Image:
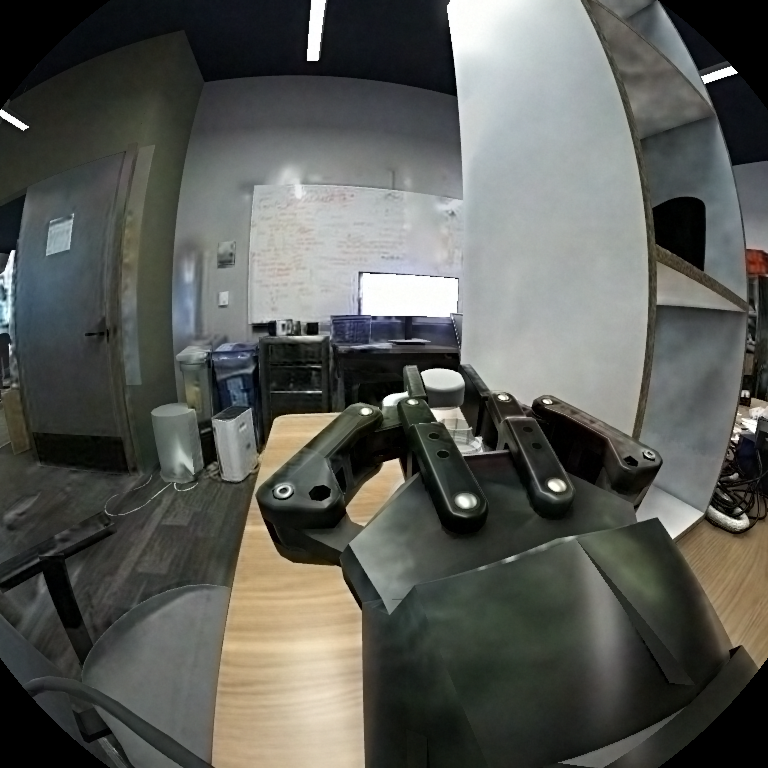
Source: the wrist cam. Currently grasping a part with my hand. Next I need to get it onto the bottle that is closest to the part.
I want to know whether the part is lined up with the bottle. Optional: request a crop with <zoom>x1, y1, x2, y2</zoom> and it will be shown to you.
<zoom>360, 340, 500, 480</zoom>
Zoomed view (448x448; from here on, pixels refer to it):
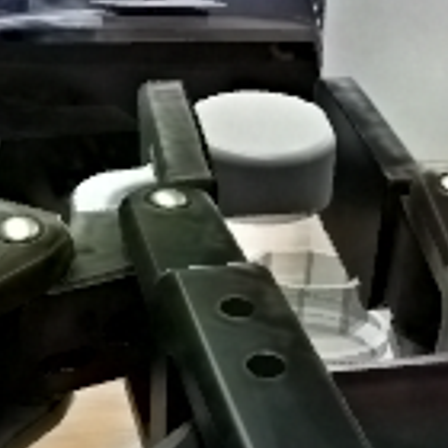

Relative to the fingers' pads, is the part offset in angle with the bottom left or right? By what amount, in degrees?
Right, 1 degree

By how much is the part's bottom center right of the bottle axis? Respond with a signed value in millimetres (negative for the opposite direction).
-8.9

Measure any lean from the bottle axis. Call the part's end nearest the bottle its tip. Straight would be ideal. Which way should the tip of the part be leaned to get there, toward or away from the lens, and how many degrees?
Toward the lens, 15°

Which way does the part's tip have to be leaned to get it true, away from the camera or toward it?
Toward

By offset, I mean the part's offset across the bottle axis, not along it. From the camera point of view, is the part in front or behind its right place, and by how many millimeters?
Behind, 13.9 mm

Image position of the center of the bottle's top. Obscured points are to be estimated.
[306, 267]

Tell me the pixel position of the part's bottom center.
[255, 184]

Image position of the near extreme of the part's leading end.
[250, 225]

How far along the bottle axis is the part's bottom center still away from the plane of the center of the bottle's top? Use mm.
8.9 mm

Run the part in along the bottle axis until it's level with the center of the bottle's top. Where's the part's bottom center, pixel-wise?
[252, 237]

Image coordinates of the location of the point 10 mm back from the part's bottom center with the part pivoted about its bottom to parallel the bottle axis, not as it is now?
[259, 123]
